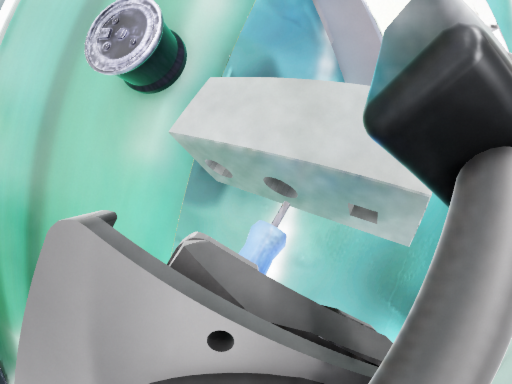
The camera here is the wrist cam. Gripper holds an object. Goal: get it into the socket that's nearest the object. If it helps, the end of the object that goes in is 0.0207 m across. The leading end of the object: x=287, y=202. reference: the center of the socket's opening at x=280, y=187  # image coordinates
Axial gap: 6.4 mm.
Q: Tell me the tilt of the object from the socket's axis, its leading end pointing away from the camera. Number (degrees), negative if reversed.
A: -1
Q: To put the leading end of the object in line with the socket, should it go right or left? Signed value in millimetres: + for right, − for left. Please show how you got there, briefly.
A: Leading end at x=287, y=202, socket at x=280, y=187
Gap along the axis ≈ 6.4 mm
Pushed straight in, it lands at x=292, y=193
Its miss has a component of 13.1 px right
Scale that way ≈ 1.82 px/mm
Offset = 13.1 / 1.82 = 7.2 mm
So: -7.2
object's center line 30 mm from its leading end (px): x=259, y=251
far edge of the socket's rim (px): x=278, y=193
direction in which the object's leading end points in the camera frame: [0.50, -0.83, 0.25]
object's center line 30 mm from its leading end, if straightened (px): x=261, y=252
